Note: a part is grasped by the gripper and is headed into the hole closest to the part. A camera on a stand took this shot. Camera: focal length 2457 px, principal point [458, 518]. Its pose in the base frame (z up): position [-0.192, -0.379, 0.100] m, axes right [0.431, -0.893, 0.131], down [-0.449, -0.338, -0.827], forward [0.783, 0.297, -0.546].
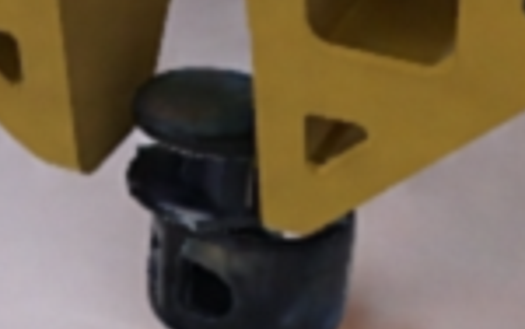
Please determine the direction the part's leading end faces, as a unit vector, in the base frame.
[0.02, 0.01, -1.00]
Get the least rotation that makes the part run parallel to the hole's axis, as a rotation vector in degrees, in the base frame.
[-1, 1, 0]
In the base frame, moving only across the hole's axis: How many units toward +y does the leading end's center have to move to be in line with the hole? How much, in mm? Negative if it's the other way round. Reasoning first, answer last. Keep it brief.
Move to the right ≈ 3.8 mm, along [0.47, -0.88, 0.00]
Move further from the camera ≈ 1.3 mm, along [0.88, 0.47, 0.00]
y: 3.8 × -0.88 + 1.3 × 0.47 = -2.7 mm
So: -2.7
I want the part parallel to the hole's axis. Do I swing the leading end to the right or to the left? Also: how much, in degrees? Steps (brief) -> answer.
Leading end at [209, 189]
10 mm back along its center line: [218, 74]
If it were straight, that would be at [218, 73]
The difference has a component of 0.0 px to the right
At about 13.04 px/mm, that's 0.0 / 13.04 = 0.0 mm
Its rear end leans asin(0.0 / 10) = 0° that way
So: 0°
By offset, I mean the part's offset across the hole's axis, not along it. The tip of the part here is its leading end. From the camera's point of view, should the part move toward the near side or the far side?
Toward the far side.
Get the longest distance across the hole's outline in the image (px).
168 px
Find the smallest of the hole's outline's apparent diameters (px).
74 px
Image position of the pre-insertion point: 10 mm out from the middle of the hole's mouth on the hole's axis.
[267, 82]
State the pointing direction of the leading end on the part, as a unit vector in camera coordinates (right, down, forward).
[-0.13, 0.81, 0.57]
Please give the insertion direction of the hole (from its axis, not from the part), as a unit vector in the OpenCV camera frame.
[-0.13, 0.83, 0.55]
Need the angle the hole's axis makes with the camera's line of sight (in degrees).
64°
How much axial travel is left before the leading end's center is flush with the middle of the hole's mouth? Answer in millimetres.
1.0 mm
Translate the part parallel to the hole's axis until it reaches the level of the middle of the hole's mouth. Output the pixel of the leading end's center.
[208, 200]
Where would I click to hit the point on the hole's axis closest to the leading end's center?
[257, 187]
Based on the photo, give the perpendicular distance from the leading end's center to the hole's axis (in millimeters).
4.1 mm
